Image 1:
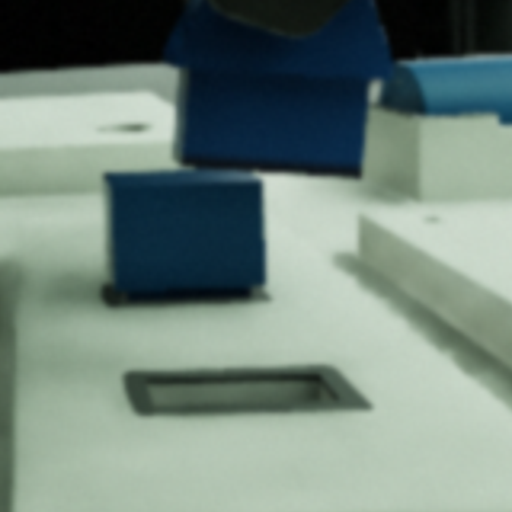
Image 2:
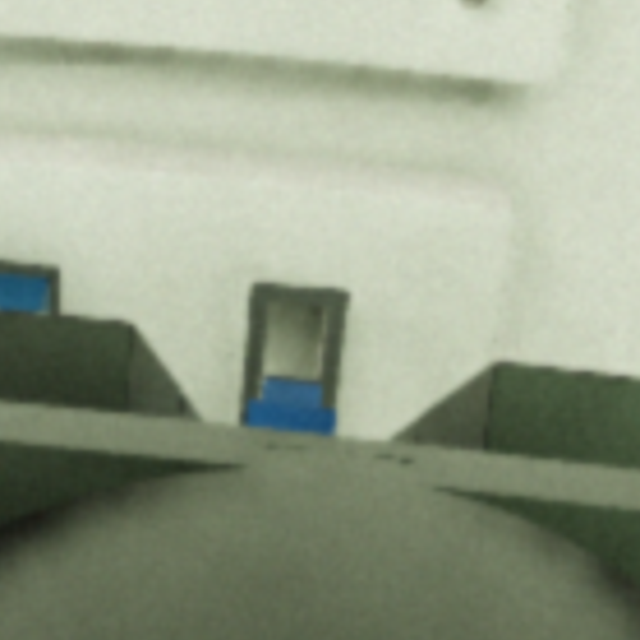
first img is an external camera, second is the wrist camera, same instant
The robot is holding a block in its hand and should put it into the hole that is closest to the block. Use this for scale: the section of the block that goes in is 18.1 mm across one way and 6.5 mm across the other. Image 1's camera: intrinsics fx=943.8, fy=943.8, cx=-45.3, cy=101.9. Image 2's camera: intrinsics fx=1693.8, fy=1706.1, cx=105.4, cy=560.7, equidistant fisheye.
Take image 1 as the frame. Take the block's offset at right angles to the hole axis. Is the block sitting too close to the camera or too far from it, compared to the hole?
Too far
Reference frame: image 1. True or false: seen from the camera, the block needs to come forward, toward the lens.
True
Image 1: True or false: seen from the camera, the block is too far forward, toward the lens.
False
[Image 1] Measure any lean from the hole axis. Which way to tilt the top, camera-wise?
Toward the camera.
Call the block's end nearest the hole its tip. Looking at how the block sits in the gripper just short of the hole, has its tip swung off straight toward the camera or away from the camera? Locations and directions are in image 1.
Its tip has swung 2° toward the camera.
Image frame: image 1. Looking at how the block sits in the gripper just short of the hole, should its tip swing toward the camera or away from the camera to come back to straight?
Its tip should swing 2° away from the camera.
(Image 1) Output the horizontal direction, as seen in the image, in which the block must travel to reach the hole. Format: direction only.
left
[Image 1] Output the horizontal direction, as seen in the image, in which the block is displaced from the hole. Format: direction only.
right
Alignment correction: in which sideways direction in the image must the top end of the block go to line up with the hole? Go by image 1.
Left
